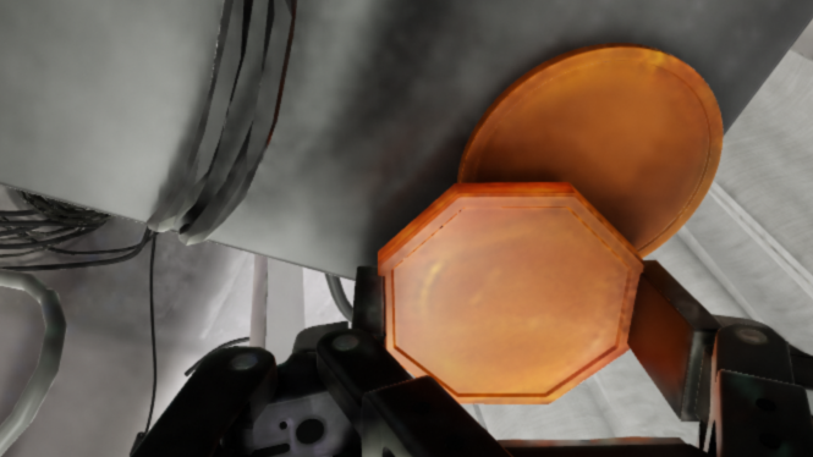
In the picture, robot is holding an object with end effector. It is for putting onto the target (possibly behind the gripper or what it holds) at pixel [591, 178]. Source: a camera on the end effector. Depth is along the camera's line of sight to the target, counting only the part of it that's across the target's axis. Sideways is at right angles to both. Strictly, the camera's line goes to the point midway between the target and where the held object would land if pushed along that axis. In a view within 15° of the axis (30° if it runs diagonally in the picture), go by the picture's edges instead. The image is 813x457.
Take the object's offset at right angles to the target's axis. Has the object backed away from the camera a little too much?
Yes
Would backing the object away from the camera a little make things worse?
Yes
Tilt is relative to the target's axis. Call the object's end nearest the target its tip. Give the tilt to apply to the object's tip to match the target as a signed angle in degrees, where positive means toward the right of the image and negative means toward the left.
-4°
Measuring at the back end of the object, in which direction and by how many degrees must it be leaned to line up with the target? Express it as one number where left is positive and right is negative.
-4°
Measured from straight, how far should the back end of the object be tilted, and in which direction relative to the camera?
8°, away from the camera
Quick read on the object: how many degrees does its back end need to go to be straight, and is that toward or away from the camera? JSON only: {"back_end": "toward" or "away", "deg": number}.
{"back_end": "away", "deg": 8}
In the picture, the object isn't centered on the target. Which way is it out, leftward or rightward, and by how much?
Leftward, 33.5 mm
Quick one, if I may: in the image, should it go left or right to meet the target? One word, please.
right
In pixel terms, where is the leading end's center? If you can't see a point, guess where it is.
(503, 293)
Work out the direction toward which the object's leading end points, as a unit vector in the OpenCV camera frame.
[0.01, -0.47, 0.88]
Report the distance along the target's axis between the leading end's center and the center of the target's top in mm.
9.7 mm
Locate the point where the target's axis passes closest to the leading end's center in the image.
(607, 198)
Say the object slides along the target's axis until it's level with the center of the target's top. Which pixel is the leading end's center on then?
(493, 270)
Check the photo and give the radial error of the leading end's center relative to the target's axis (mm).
35.1
